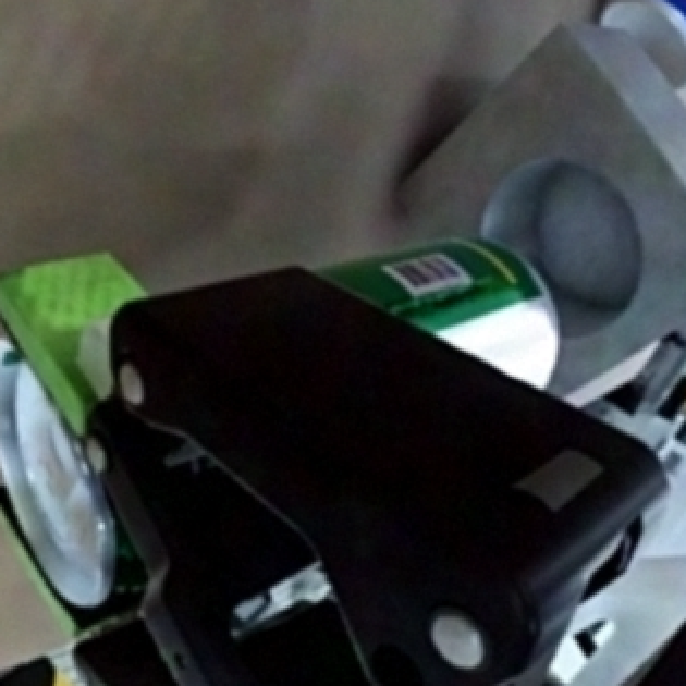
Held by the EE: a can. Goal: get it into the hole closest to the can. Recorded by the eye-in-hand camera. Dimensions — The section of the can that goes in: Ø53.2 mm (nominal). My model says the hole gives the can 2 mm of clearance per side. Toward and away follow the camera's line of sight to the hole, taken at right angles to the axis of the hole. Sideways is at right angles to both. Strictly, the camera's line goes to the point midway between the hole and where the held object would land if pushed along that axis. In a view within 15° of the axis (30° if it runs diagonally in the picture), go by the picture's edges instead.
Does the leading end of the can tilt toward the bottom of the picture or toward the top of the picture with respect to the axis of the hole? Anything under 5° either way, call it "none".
none
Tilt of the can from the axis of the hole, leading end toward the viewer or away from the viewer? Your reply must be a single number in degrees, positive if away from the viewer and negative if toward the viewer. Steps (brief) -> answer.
If it were straight, the can would be seen about 37° from end-on
It's seen about 39° from end-on
Its back end leans 39 - 37 = 2° away from the viewer, so its leading end points toward the viewer
Answer: -2
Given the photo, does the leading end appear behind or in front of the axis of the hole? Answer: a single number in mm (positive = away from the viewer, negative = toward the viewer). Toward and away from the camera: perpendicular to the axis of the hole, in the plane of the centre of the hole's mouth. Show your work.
Leading end at (488, 324), hole at (557, 249)
Gap along the axis ≈ 31.8 mm
Pushed straight in, it lands at (542, 298)
Its miss has a component of 33.0 px away from the viewer
Scale that way ≈ 2.69 px/mm
Offset = 33.0 / 2.69 = 12.3 mm
Answer: 12.3
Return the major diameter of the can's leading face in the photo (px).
167 px
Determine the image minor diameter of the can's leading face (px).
129 px
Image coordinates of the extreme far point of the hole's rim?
(490, 280)
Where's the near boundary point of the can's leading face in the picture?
(552, 297)
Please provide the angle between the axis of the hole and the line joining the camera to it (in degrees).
30°
